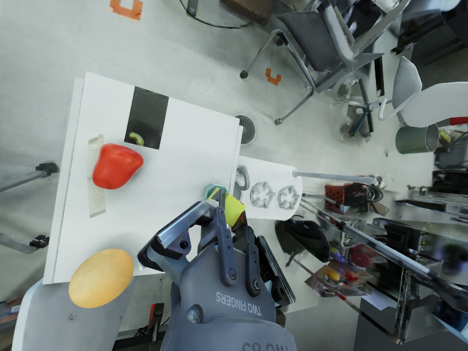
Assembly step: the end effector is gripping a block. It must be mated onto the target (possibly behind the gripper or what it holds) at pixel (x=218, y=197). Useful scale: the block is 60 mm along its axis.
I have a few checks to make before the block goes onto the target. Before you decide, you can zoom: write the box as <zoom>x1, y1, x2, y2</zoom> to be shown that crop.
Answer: <zoom>170, 160, 270, 260</zoom>
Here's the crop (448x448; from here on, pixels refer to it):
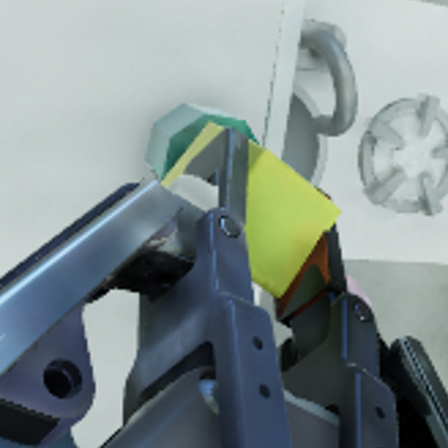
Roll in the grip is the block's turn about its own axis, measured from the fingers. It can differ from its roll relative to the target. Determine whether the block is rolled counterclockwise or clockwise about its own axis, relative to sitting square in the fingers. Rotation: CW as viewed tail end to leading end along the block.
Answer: Clockwise
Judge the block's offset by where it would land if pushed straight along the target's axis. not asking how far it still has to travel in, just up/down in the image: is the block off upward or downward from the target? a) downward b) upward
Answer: a
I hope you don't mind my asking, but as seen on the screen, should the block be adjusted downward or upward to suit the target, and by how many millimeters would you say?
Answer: Upward, 2.6 mm
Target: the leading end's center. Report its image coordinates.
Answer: [214, 179]
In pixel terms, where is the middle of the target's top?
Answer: [215, 166]
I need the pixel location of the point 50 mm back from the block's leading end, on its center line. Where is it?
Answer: [261, 215]
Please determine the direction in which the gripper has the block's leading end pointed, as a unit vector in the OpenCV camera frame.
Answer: [-0.36, -0.05, 0.93]
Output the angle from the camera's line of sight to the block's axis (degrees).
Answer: 19°
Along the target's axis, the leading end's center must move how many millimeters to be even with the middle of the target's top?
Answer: Can't tell exactly from this far: about 2 to 27 mm. A closer look would settle it.
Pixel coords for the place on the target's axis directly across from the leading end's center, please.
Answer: [222, 171]
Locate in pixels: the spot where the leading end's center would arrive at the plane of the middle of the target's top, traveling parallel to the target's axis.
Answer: [208, 173]
